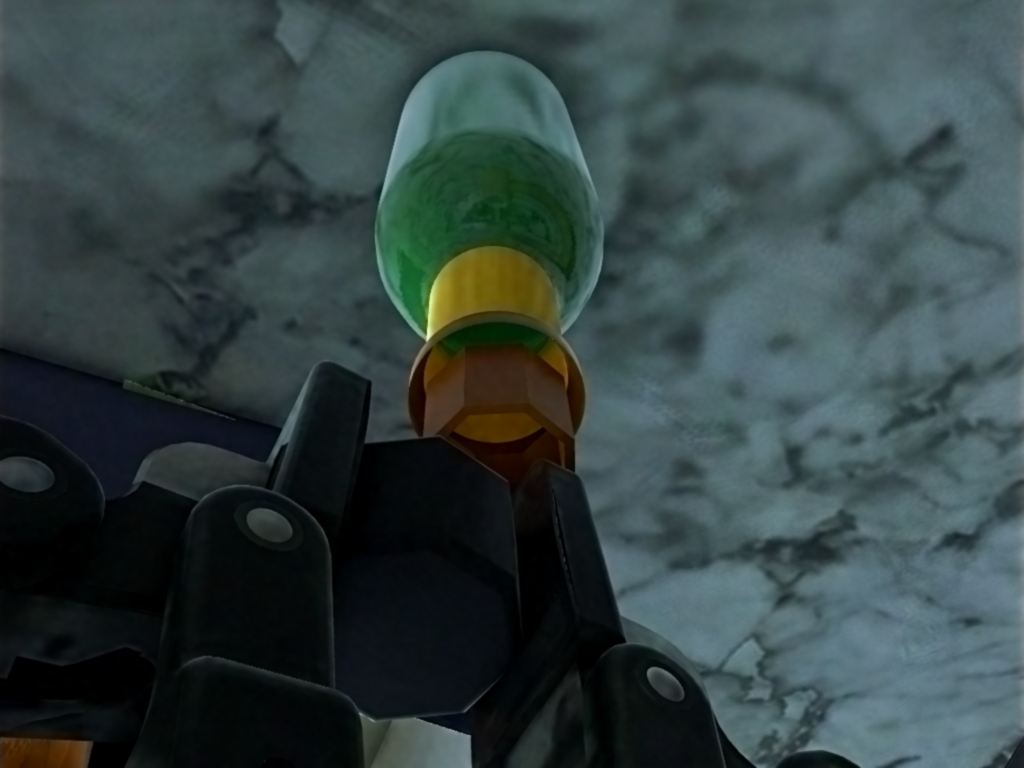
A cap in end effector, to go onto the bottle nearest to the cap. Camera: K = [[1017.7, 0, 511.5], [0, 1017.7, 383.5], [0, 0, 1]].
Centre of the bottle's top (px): (499, 470)
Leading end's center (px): (412, 520)
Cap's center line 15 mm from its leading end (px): (405, 598)
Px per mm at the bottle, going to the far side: 6.2
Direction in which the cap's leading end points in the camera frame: [-0.04, -0.46, 0.89]
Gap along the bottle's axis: 12 mm
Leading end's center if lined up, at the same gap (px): (502, 523)
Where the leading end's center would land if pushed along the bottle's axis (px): (416, 467)

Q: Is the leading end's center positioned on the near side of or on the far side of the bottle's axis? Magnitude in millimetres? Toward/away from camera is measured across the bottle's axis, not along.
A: 0 mm

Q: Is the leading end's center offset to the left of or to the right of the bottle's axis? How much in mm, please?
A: 11 mm left

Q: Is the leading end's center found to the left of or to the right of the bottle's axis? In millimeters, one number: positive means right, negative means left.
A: -11

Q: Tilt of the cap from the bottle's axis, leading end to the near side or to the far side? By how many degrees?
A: 0.9 degrees to the far side
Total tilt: 0.9 degrees
